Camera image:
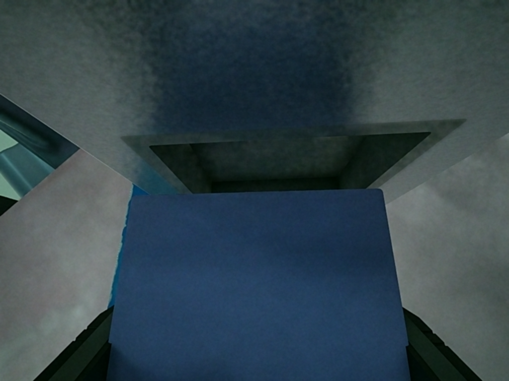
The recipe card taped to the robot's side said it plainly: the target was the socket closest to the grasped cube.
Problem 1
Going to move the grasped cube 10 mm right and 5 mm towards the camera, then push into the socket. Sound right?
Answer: No. Tilt the grasped cube's rear end 3.2° towards the camera, pivoting on its leading end. Roll it 2.2° counterclockwise, as seen from its rear end. Then make that move, and push it straight in.
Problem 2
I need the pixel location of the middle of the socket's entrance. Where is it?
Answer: (279, 187)
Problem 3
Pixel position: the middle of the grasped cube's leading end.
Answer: (257, 213)
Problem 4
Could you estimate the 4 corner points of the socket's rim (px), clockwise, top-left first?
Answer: (147, 145), (433, 131), (344, 208), (210, 213)
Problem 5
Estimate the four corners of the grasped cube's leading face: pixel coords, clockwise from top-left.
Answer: (130, 193), (383, 187), (319, 224), (195, 227)
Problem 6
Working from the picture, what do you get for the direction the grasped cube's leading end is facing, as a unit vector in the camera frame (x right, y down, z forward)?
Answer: [-0.02, -0.96, 0.28]
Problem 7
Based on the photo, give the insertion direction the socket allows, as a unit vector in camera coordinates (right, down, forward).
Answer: [-0.02, -0.94, 0.33]
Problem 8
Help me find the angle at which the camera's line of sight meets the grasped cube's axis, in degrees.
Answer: 79.4°
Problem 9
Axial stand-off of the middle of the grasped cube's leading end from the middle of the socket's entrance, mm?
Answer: 9 mm
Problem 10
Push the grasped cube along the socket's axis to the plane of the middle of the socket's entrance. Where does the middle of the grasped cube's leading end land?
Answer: (256, 192)
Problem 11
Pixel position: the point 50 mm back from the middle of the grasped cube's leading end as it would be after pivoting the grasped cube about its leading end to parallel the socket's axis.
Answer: (261, 356)
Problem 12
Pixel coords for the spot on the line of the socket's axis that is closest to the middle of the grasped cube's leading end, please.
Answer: (281, 210)
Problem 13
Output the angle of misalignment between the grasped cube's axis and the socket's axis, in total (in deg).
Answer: 3.3°
